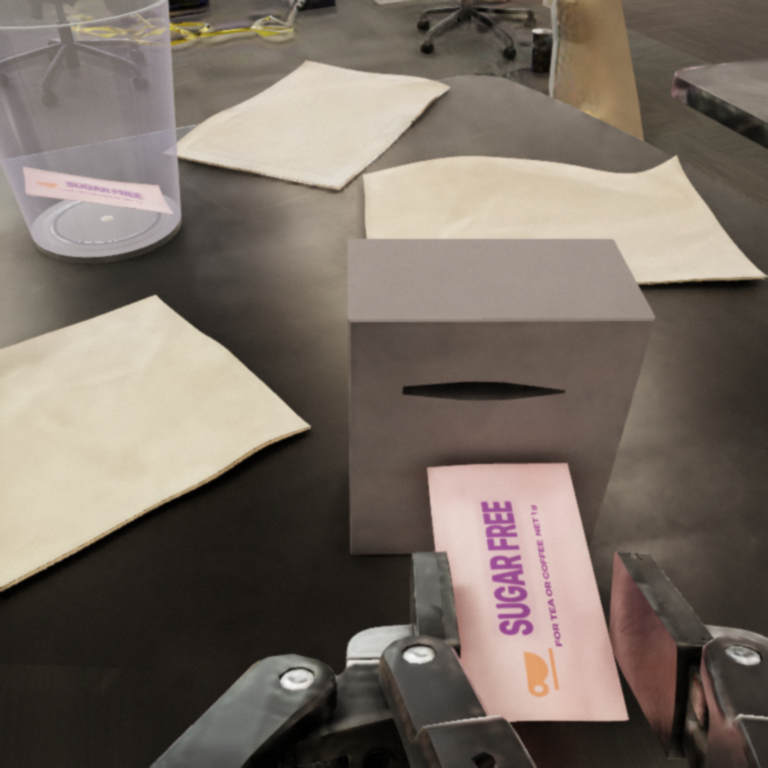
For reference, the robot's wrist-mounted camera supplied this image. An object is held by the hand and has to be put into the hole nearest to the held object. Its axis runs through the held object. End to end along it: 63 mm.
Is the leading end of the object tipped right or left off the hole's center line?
Right
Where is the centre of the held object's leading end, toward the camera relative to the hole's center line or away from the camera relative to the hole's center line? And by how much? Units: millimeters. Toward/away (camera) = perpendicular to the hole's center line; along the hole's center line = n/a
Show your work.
Leading end at x=497, y=464, hole at x=484, y=391
Gap along the axis ≈ 2.1 mm
Pushed straight in, it lands at x=496, y=458
Its miss has a component of 67.9 px away from the camera
Scale that way ≈ 3.04 px/mm
Offset = 67.9 / 3.04 = 22.3 mm
=> Away, 22.3 mm
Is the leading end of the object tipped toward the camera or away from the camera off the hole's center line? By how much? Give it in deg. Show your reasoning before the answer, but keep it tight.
If it were straight, the object would be seen about 46° from end-on
It's seen about 54° from end-on
Its tail end leans 54 - 46 = 8° away from the camera, so its leading end points toward the camera
=> Toward, 8°
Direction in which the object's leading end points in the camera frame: [-0.04, -0.74, 0.67]
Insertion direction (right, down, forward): [-0.04, -0.63, 0.78]
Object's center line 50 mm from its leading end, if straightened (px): x=534, y=643
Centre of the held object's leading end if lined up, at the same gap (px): x=485, y=397
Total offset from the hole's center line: 22.3 mm
